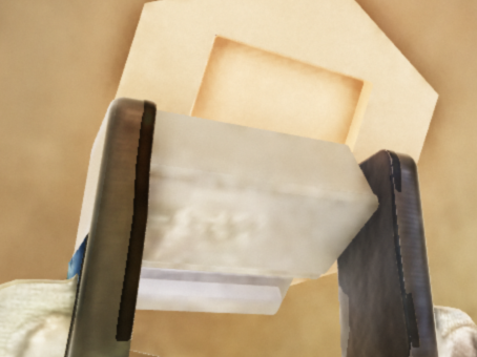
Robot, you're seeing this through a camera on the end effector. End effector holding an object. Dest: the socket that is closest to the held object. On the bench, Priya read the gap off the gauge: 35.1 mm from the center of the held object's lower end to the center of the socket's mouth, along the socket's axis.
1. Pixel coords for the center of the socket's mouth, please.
[272, 136]

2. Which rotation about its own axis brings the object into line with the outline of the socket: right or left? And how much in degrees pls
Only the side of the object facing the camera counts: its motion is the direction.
0 degrees

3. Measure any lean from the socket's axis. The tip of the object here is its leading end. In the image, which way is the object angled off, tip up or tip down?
Tip up

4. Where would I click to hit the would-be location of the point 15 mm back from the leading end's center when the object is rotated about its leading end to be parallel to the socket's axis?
[216, 232]

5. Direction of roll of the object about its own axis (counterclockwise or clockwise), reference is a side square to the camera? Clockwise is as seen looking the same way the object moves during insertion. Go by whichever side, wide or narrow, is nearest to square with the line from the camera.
Clockwise

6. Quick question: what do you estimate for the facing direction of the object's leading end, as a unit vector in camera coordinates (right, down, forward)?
[-0.30, -0.47, 0.83]

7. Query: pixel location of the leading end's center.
[218, 209]

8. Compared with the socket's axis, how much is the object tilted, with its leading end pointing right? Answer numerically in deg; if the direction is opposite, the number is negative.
-8

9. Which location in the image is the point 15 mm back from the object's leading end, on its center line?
[229, 263]

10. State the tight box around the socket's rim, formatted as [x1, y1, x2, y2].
[164, 33, 374, 234]

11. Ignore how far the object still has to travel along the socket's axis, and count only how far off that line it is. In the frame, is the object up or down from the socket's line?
It's down from the line in the frame.

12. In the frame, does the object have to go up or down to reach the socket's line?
It has to go up in the frame.

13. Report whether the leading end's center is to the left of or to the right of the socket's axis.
Left
